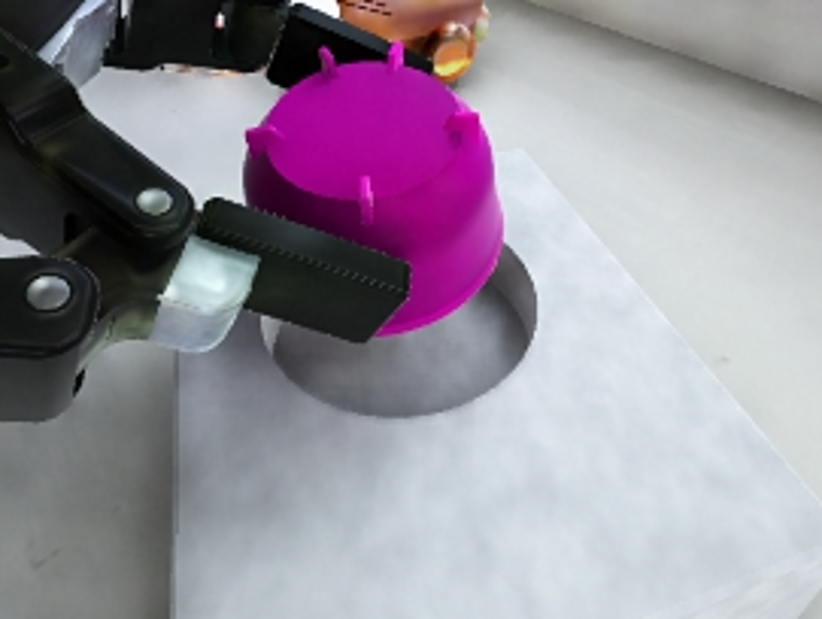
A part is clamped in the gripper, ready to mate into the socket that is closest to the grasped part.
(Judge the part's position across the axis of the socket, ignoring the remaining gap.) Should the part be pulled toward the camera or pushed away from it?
pulled
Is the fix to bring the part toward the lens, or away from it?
Toward the lens, 11 mm.
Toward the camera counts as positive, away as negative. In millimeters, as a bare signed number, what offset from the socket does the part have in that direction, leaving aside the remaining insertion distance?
-11
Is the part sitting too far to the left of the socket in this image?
Yes
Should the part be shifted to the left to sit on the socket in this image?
No
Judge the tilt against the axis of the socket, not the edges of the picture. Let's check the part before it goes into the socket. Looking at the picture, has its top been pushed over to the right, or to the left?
Left
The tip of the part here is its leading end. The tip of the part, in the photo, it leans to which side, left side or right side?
right
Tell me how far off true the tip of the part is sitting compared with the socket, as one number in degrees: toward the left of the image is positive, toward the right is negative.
-2°
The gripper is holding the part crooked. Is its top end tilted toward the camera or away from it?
toward
